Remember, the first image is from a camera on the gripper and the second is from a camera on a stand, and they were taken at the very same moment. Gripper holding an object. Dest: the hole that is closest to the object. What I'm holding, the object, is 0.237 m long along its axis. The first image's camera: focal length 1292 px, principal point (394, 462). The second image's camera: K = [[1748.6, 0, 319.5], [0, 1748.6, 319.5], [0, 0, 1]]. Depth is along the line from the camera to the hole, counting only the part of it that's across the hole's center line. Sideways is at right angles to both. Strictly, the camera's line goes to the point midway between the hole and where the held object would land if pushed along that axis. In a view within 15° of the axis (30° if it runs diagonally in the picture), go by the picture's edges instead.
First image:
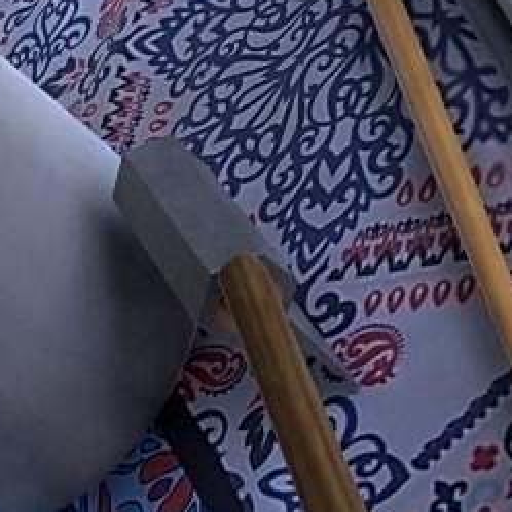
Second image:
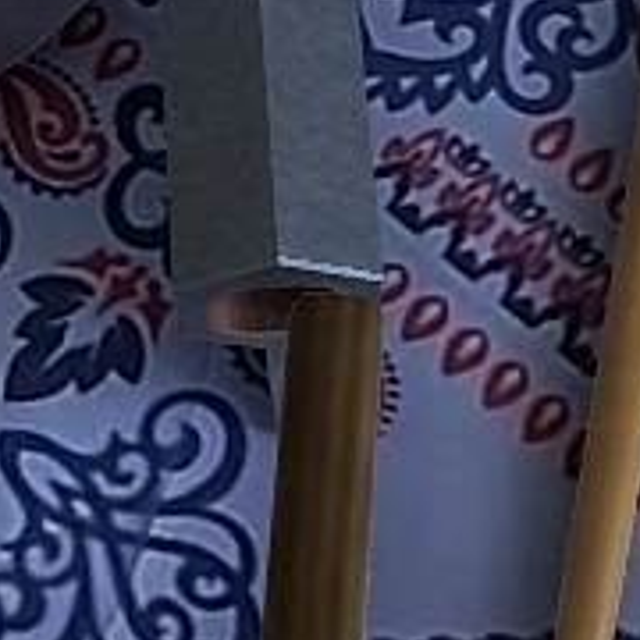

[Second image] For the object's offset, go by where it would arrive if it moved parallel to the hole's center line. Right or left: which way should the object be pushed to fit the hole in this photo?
It should be pushed to the left.
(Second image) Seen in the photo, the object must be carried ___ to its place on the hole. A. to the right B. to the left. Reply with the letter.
B
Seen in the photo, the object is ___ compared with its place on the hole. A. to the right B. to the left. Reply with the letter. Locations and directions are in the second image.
A
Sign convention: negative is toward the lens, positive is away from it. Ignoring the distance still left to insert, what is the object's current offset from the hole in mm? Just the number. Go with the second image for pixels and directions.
-8.0
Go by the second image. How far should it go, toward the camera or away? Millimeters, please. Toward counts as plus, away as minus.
-8.0 mm
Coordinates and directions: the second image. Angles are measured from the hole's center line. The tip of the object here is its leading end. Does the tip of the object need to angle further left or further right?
Further left
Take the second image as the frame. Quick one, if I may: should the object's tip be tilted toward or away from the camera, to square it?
Toward
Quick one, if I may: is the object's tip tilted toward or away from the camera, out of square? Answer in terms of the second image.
Away
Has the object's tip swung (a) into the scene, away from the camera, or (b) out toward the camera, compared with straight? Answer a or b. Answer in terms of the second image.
a
